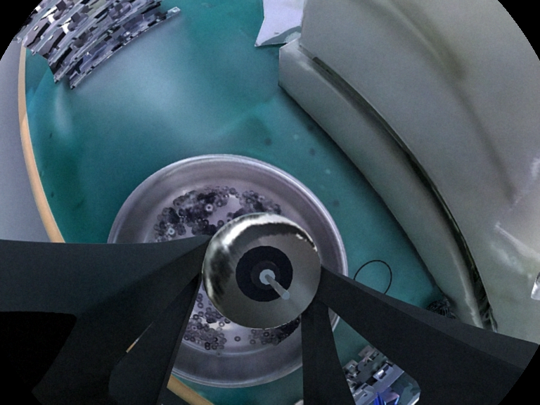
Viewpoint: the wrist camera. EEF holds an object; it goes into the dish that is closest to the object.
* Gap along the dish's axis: 29.8 mm
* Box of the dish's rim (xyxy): [110, 161, 341, 383]
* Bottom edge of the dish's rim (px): (227, 384)
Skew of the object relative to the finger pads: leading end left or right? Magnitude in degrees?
0°
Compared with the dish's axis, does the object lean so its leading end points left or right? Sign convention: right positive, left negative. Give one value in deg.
-4
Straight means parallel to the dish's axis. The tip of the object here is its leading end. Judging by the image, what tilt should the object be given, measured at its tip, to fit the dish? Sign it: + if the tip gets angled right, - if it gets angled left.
4°
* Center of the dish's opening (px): (219, 290)
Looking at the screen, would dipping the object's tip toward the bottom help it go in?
No
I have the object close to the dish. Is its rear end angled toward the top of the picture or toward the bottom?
Top
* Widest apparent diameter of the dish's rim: 234 px
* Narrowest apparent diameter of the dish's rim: 218 px
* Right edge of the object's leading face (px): (317, 268)
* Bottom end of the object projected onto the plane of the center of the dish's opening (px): (257, 256)
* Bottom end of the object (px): (262, 271)
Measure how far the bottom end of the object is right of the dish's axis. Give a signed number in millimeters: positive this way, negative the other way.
18.6
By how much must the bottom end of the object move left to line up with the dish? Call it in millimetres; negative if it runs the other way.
18.6
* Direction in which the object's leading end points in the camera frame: [-0.18, 0.18, 0.97]
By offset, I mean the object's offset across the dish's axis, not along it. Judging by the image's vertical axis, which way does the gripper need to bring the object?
Down
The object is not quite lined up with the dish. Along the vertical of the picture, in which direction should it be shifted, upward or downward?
Downward
